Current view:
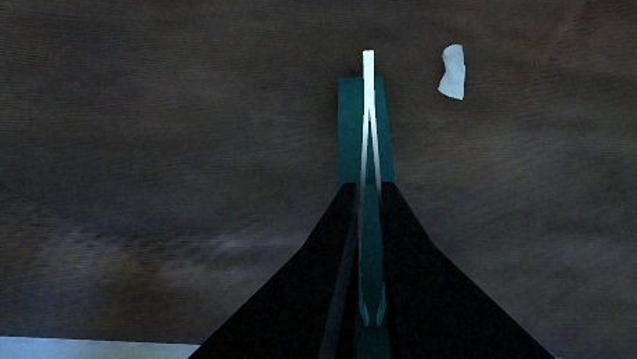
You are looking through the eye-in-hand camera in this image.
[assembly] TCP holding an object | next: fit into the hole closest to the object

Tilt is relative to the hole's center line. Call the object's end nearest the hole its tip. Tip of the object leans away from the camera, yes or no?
No
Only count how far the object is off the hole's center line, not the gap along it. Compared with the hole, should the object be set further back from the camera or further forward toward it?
Further back
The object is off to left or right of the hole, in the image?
Left
